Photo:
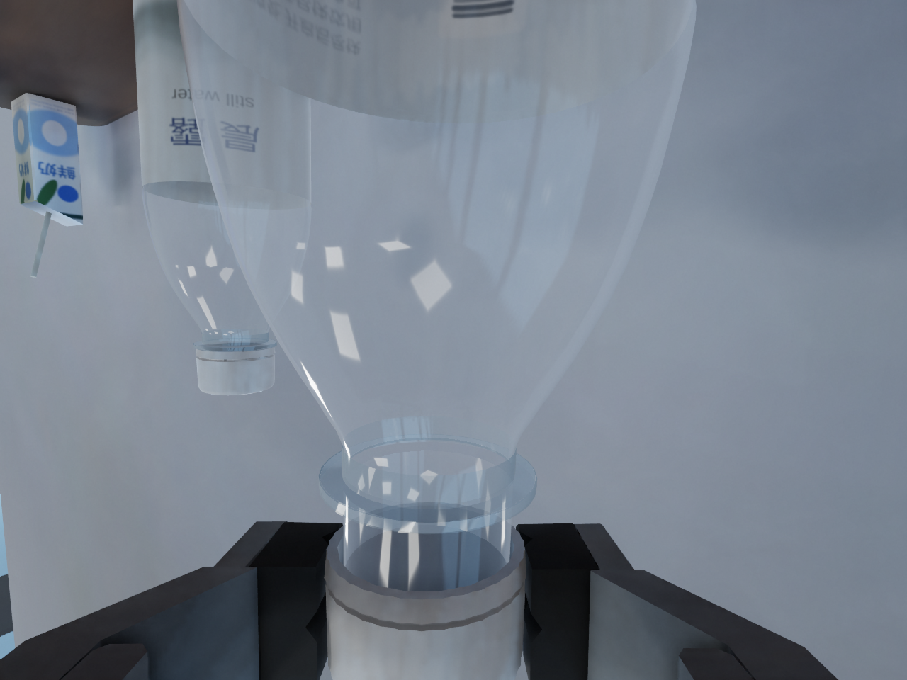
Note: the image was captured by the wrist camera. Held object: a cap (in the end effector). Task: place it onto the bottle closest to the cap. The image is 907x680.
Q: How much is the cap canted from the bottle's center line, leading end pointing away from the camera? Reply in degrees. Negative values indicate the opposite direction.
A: 4
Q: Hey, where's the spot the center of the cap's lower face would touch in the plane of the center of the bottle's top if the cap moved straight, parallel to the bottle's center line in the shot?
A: [428, 481]
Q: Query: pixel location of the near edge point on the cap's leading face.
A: [425, 600]
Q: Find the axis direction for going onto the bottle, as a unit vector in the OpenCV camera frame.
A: [0.03, -0.99, -0.12]
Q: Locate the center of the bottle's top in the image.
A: [429, 480]
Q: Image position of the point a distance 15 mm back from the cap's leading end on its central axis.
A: [426, 631]
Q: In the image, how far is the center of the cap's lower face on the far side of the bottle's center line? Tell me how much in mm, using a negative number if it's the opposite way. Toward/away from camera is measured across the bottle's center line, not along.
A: -0.1
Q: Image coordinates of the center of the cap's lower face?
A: [426, 540]
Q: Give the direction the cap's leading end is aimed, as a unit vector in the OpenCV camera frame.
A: [0.01, -1.00, -0.05]
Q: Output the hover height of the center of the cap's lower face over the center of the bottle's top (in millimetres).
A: 9.9 mm
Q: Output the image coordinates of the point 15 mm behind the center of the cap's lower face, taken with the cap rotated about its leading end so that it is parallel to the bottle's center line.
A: [424, 627]
